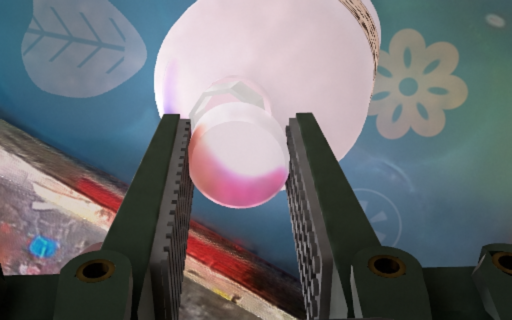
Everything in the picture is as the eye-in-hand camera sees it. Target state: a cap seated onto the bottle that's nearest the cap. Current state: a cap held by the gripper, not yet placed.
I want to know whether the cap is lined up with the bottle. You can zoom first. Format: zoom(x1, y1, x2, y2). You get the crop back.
zoom(160, 10, 380, 230)
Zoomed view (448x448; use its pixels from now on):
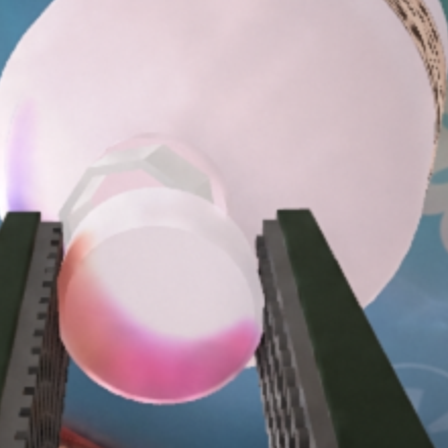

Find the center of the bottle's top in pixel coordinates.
x=130, y=232

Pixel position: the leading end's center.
x=160, y=279

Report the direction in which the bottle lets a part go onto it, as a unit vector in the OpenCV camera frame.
[0.21, -0.31, 0.93]

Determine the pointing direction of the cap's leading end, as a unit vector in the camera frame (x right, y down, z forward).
[-0.03, -0.30, 0.95]

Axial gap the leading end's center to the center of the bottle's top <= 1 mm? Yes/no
no

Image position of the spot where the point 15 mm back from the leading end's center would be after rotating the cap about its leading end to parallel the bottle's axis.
x=132, y=312

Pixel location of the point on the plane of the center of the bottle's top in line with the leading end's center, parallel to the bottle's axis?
x=173, y=262

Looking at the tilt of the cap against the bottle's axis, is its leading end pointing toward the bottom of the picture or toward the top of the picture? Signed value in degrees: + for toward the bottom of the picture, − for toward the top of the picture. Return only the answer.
+1

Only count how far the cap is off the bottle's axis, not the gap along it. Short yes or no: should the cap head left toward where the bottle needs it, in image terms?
Yes

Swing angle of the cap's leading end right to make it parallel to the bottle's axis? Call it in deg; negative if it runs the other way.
+14

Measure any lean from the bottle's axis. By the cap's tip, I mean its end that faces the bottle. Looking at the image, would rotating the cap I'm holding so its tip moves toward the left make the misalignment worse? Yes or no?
Yes

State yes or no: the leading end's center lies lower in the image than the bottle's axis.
yes
